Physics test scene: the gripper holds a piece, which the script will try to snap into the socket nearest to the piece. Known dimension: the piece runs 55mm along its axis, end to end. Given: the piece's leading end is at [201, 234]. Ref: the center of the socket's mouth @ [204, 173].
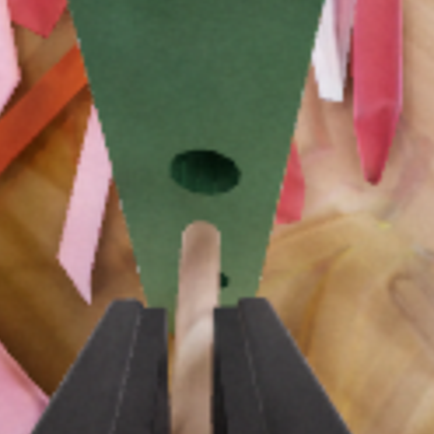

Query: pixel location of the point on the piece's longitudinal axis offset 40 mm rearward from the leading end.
[192, 416]

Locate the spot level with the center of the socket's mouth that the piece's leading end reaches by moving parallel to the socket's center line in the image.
[206, 194]

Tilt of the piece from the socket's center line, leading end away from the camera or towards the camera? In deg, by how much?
away, 22.6°

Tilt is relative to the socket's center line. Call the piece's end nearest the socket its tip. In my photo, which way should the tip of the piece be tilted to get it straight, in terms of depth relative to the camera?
Toward the camera

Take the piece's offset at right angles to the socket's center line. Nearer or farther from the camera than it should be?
farther

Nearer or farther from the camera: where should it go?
nearer
